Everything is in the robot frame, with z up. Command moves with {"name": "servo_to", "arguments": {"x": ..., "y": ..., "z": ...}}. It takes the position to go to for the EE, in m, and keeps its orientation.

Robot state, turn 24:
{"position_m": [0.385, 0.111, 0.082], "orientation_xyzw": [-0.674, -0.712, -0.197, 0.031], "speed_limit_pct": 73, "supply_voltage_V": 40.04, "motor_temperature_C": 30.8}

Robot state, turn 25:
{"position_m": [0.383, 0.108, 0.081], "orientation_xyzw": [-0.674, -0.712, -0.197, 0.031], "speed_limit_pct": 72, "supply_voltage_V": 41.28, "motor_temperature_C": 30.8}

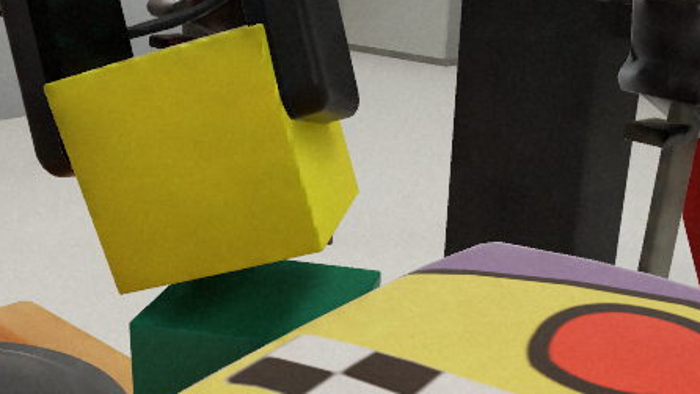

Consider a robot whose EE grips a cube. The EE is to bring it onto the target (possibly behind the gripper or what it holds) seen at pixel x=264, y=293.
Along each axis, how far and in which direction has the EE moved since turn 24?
[-0.002, -0.003, -0.001]
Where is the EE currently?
[0.383, 0.108, 0.081]
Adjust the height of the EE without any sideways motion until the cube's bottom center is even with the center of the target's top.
{"name": "servo_to", "arguments": {"x": 0.383, "y": 0.108, "z": 0.073}}
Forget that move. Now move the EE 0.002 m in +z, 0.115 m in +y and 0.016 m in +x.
{"name": "servo_to", "arguments": {"x": 0.399, "y": 0.223, "z": 0.083}}
